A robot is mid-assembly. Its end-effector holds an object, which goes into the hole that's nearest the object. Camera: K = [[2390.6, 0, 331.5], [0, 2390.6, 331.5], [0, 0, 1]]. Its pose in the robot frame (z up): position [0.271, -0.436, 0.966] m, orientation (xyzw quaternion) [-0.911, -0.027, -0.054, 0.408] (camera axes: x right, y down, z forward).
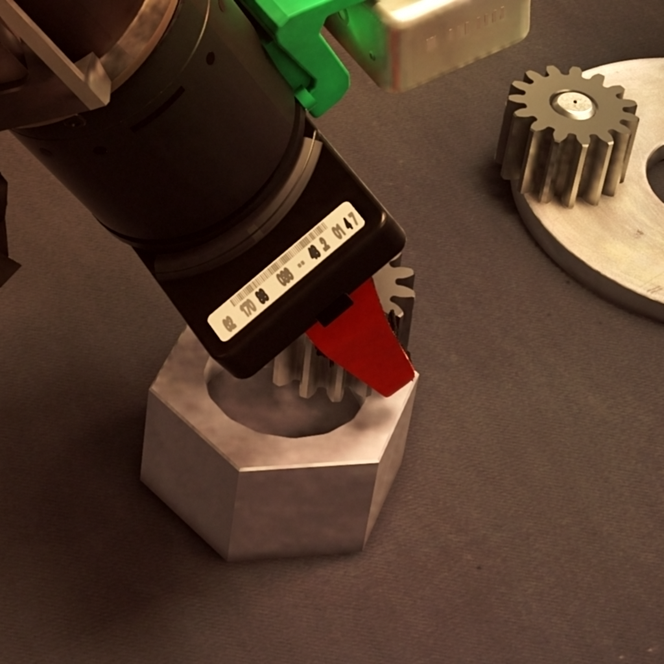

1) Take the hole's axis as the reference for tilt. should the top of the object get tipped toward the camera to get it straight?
no
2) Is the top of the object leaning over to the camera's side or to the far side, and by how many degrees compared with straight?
To the camera's side, 2 degrees.
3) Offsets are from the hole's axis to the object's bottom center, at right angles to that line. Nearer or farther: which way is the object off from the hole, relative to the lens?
Farther
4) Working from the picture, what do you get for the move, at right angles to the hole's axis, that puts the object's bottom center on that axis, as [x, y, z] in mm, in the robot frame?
[-10.9, -9.5, 0.0]
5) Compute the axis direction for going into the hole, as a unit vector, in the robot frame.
[0.00, 0.00, -1.00]
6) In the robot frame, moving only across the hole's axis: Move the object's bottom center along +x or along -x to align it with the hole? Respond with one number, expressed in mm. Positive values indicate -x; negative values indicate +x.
10.9
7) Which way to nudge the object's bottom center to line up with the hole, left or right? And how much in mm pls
Left, 10.0 mm
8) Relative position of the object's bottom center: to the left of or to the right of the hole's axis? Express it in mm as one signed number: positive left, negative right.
-10.0
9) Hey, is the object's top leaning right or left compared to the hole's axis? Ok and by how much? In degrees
Left, 2°
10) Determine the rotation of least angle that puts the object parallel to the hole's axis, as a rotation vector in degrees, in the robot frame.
[-2, 2, 0]
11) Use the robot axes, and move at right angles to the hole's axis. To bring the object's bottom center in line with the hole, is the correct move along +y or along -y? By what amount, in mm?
-y, 9.5 mm
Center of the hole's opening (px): [285, 380]
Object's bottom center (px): [328, 346]
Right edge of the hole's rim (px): [367, 392]
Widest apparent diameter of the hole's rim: 164 px
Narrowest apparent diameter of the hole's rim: 110 px
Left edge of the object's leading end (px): [250, 336]
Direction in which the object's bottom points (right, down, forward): [-0.08, 0.72, 0.69]
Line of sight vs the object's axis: 46°
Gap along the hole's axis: 4.9 mm
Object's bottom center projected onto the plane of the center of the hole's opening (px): [326, 359]
